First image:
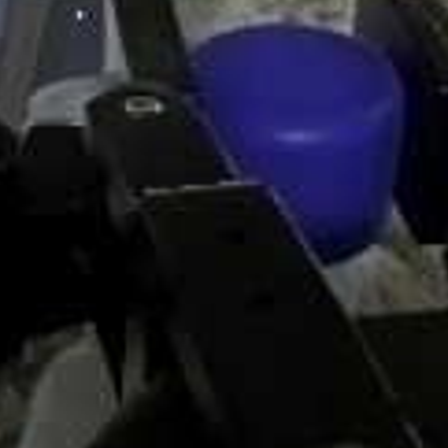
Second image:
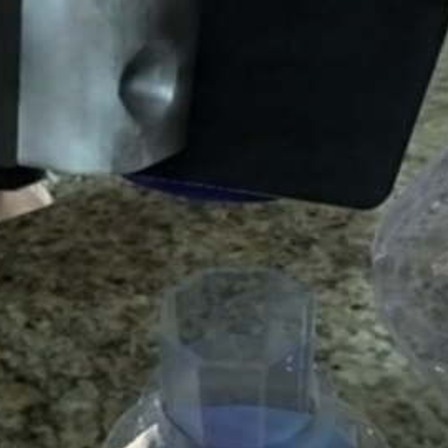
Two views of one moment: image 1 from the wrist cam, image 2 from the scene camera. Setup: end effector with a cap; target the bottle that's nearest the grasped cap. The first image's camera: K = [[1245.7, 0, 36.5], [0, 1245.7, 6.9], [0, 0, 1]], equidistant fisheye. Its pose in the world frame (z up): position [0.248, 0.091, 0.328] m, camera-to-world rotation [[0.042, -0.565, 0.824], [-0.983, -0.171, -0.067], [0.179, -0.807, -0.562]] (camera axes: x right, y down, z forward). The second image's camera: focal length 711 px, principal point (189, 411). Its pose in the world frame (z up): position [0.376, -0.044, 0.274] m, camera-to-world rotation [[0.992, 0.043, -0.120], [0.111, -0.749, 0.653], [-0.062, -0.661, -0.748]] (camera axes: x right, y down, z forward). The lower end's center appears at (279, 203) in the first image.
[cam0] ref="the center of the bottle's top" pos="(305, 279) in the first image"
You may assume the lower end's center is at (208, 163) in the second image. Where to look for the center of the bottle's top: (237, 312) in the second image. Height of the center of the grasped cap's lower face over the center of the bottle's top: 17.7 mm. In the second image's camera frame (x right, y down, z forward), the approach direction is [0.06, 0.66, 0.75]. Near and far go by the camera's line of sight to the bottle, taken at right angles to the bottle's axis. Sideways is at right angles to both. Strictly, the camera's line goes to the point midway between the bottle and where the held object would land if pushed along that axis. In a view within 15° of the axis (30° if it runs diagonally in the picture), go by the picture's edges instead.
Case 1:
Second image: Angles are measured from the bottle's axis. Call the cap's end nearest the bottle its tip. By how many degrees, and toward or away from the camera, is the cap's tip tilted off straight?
12 degrees, toward the camera.
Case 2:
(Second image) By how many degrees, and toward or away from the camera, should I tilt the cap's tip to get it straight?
12 degrees, away from the camera.
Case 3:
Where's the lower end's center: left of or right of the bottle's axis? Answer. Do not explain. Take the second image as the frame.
Left
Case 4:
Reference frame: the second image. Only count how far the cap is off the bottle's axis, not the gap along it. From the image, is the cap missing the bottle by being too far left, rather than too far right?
Yes
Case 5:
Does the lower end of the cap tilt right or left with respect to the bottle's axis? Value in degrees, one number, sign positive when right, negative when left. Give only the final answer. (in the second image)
-9
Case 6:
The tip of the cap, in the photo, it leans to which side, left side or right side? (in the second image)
left
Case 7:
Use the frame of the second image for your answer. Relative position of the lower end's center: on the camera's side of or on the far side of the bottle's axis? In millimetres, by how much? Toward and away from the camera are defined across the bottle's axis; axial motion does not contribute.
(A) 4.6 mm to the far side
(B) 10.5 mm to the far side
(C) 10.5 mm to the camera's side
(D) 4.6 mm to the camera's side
B
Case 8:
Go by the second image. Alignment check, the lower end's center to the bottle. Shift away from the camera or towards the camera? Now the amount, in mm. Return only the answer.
Towards, 10.5 mm
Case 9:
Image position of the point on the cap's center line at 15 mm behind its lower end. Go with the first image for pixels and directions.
(287, 105)
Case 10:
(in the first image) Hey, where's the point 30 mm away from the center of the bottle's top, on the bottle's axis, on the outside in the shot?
(377, 122)
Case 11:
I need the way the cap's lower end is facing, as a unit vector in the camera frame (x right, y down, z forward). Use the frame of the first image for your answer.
[0.04, 0.90, 0.44]
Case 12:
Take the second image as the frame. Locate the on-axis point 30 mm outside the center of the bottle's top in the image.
(234, 108)
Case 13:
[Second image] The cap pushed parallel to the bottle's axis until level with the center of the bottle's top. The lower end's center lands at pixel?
(212, 268)
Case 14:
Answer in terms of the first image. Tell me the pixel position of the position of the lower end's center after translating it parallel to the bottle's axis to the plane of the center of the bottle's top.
(241, 293)
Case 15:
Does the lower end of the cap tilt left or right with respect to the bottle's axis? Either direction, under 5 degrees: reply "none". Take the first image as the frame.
Right
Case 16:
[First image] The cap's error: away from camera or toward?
Toward the camera.
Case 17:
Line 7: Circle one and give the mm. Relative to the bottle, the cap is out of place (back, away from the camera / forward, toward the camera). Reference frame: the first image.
Forward, toward the camera, 8.1 mm
